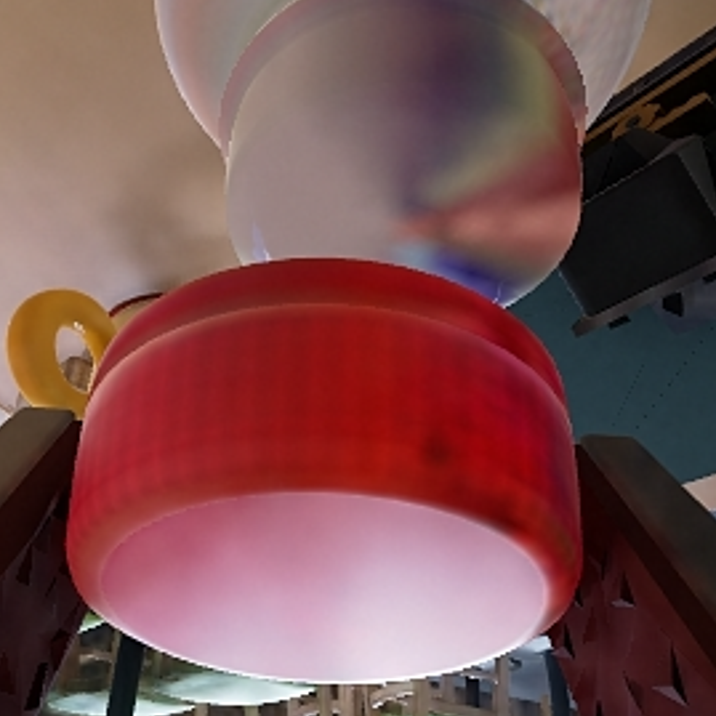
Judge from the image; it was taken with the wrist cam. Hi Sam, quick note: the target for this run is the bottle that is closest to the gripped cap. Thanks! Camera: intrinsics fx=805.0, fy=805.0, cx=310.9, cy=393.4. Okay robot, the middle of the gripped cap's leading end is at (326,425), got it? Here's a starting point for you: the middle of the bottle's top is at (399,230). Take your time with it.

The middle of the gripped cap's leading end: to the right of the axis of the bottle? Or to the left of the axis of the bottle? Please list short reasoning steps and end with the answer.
Leading end at (326,425), bottle at (399,230)
Gap along the axis ≈ 22.2 mm
Pushed straight on, it lands at (334,240)
Its miss has a component of 65.1 px to the left
Scale that way ≈ 9.68 px/mm
Offset = 65.1 / 9.68 = 6.7 mm
Answer: left
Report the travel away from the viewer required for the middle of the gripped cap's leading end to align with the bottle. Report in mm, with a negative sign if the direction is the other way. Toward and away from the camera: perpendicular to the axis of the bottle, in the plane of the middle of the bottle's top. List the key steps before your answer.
Leading end at (326,425), bottle at (399,230)
Gap along the axis ≈ 22.2 mm
Pushed straight on, it lands at (334,240)
Its miss has a component of 10.8 px away from the viewer
Scale that way ≈ 6.74 px/mm
Offset = 10.8 / 6.74 = 1.6 mm
Answer: -1.6
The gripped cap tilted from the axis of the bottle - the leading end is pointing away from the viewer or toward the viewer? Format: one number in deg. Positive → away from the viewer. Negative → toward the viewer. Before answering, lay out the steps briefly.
If it were straight, the gripped cap would be seen about 60° from end-on
It's seen about 54° from end-on
Its tail end leans 60 - 54 = 6° toward the viewer, so its leading end points away from the viewer
Answer: +6
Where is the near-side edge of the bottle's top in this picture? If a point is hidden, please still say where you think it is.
(409,77)
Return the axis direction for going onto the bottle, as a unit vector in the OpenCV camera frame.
[0.05, -0.85, 0.53]
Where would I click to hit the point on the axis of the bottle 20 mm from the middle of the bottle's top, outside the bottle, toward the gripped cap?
(402,395)
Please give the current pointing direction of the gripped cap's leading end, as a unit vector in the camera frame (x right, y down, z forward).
[0.04, -0.79, 0.62]
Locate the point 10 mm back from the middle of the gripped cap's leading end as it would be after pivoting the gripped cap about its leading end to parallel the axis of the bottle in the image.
(322,529)
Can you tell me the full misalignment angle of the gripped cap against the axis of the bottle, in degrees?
6
